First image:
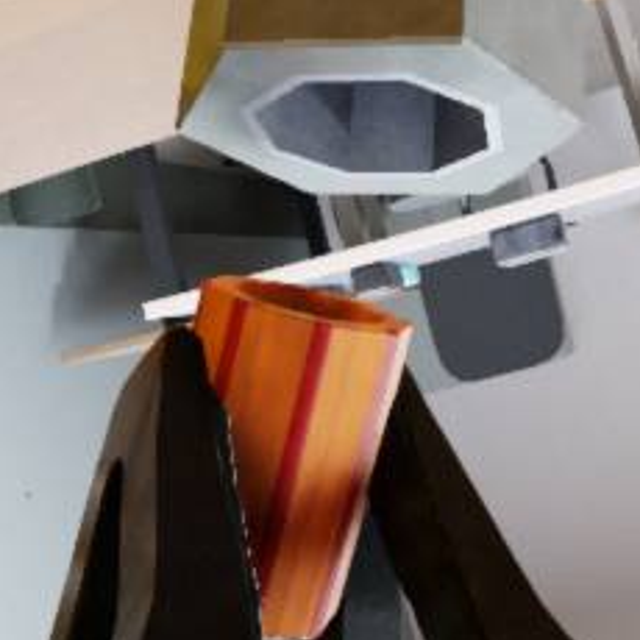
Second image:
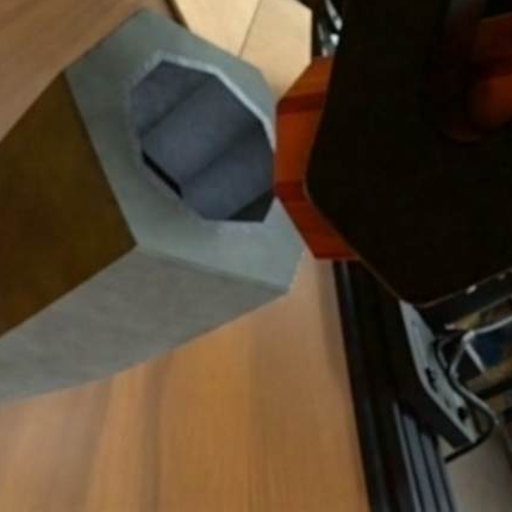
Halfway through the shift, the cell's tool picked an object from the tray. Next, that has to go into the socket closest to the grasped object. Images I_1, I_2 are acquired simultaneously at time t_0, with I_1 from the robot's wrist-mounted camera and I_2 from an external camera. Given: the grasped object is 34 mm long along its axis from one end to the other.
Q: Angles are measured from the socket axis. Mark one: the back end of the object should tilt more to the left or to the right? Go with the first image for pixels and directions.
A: right

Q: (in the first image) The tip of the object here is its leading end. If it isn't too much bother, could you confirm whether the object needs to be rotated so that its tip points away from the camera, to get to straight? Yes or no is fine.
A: Yes

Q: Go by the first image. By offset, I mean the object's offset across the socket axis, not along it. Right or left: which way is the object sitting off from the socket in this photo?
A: left

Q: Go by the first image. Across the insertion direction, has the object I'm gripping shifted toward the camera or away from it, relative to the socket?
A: It has shifted away from the camera.

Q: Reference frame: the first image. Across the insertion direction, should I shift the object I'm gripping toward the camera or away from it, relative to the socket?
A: I should shift it toward the camera.

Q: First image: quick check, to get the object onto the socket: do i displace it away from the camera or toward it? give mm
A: toward the camera, 10.3 mm
